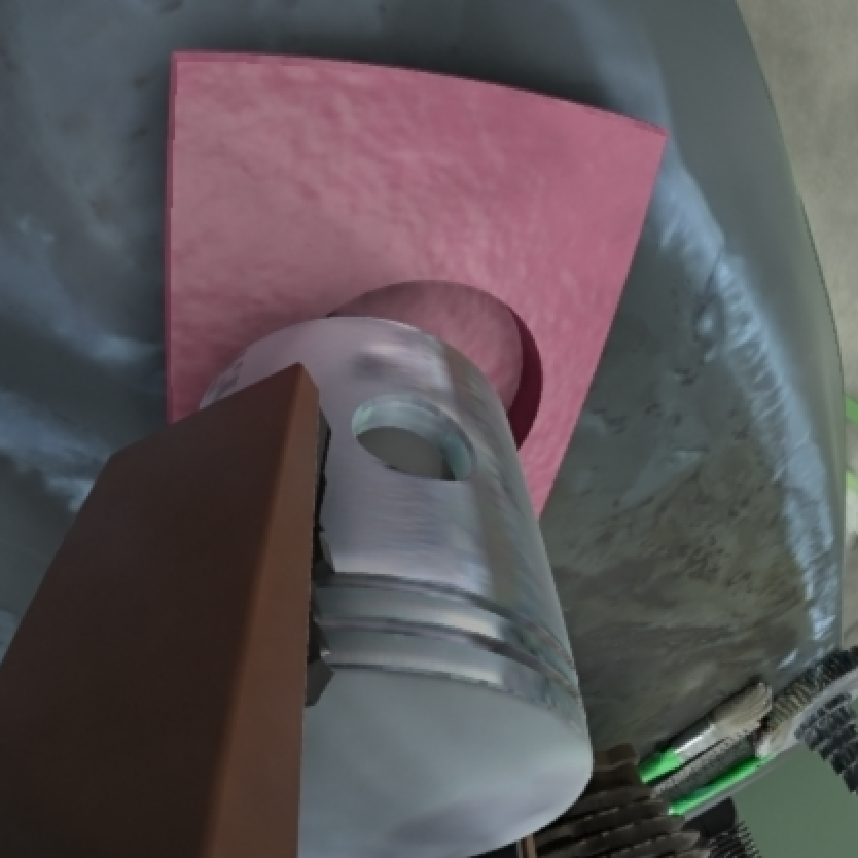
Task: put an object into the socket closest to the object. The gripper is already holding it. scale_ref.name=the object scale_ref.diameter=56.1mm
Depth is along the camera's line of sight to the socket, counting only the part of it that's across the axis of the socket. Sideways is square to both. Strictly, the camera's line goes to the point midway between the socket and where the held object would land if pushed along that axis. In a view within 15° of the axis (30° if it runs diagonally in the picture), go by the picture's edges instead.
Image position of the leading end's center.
[351, 462]
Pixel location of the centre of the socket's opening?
[411, 414]
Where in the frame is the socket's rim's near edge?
[363, 293]
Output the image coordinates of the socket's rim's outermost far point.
[447, 507]
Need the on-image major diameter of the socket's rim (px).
286 px
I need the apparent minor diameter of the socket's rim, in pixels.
228 px
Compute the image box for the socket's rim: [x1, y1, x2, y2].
[267, 279, 542, 521]
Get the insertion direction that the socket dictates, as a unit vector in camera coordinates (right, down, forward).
[-0.19, -0.64, 0.75]
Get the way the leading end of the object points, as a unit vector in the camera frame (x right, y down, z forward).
[0.04, -0.65, 0.76]
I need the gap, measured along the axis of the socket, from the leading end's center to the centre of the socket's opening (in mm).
13.9 mm
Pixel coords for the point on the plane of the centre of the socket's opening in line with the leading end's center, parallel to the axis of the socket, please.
[335, 418]
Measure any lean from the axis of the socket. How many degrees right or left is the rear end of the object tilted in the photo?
12° left.
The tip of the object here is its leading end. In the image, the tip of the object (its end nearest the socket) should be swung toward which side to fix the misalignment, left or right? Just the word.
left
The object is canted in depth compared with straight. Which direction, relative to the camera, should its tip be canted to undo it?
Toward the camera
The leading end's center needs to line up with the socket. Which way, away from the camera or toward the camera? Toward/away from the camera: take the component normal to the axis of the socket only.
Away
